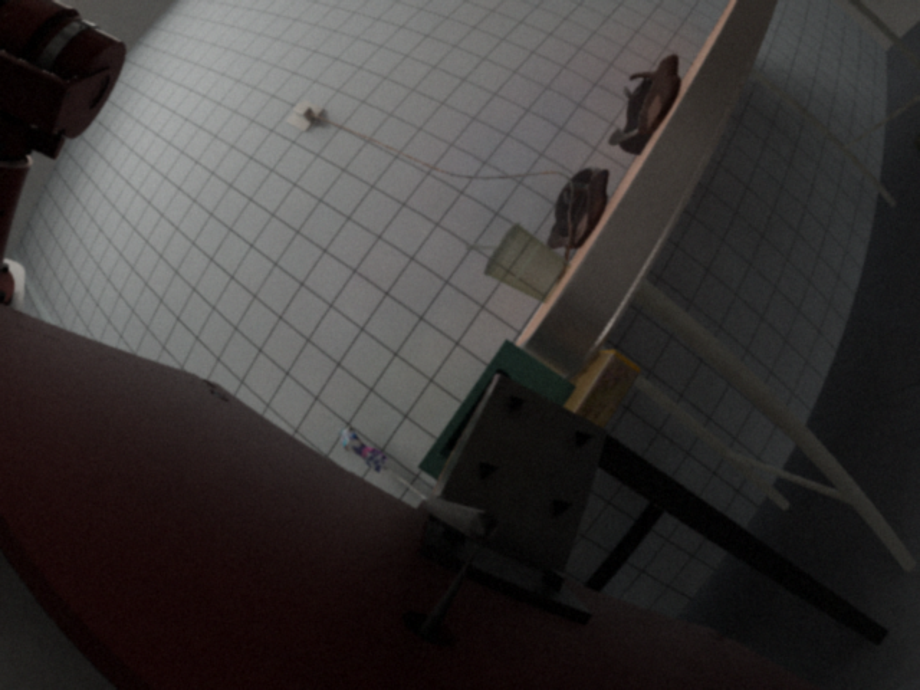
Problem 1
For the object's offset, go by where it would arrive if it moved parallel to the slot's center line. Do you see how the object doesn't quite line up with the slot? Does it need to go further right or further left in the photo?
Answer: It needs to go further left.
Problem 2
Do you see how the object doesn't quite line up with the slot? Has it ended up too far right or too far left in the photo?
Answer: It's ended up too far right.
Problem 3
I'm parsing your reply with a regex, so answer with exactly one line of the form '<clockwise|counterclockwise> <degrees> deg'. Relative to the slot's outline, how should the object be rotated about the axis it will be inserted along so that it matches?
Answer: clockwise 6 deg
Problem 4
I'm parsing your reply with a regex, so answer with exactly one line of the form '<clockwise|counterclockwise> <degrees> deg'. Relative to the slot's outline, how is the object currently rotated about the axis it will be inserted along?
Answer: counterclockwise 6 deg
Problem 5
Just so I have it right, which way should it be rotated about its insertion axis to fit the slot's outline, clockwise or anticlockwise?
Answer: Clockwise
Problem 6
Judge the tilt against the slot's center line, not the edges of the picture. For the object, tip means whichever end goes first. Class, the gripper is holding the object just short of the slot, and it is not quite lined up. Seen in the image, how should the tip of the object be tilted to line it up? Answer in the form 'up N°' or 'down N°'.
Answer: down 11°
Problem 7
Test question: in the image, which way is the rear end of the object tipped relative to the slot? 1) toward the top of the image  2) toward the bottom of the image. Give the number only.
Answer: 2
